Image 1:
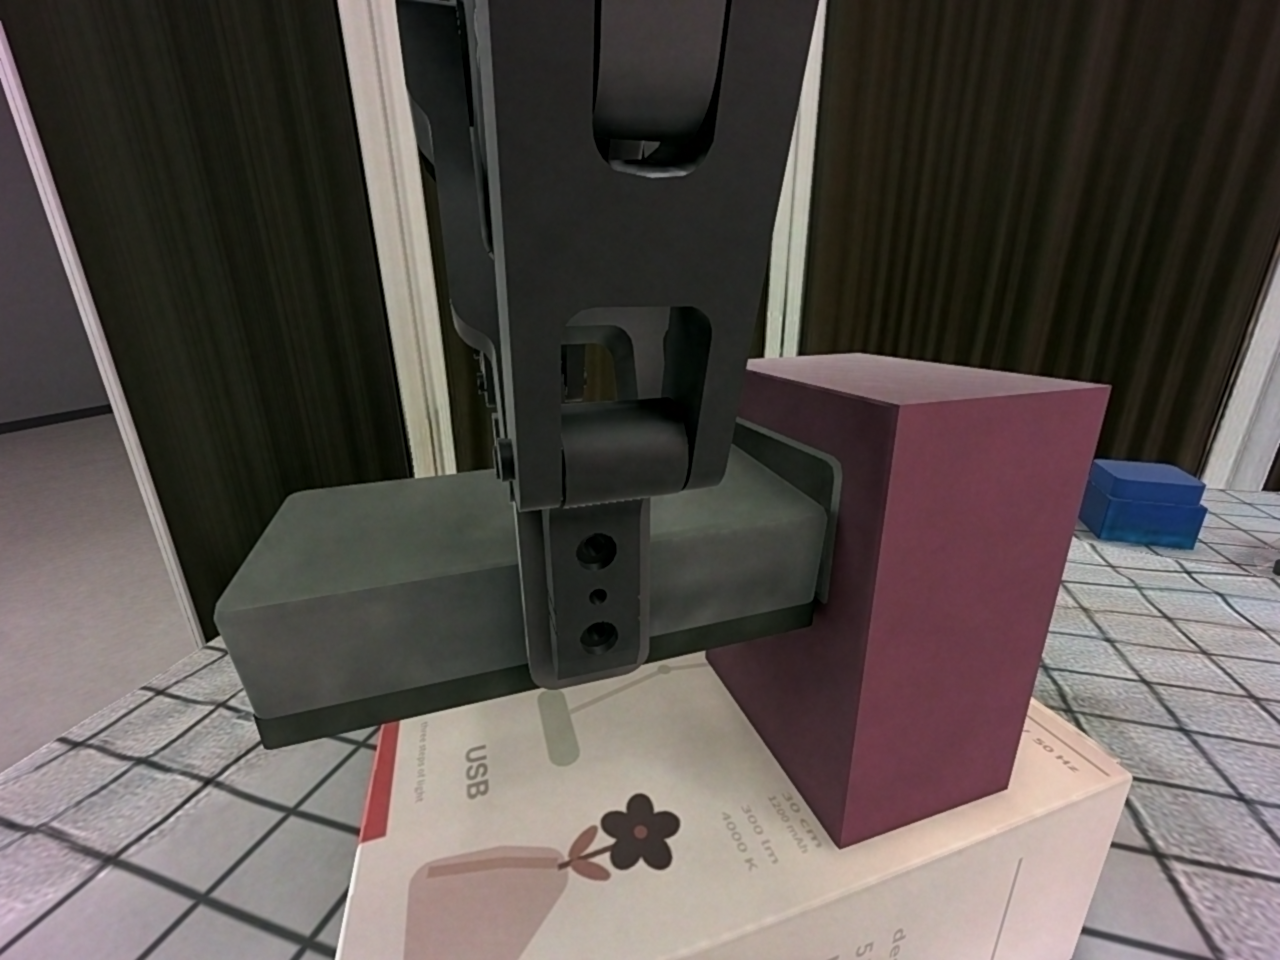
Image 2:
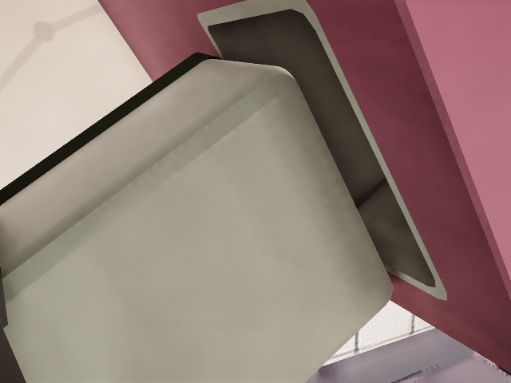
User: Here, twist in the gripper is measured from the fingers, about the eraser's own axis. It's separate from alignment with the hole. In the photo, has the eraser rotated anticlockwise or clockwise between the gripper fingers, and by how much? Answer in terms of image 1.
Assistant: It has rotated 2° clockwise between the fingers.

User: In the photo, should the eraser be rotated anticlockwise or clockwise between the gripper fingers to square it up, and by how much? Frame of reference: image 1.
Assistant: It should be rotated 2° anticlockwise between the fingers.

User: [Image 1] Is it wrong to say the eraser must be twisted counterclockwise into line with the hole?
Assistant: No

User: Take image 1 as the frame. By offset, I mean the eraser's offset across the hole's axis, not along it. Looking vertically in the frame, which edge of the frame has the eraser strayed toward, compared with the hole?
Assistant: The bottom edge

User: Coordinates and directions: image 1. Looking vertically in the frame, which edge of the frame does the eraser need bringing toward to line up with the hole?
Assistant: The top edge
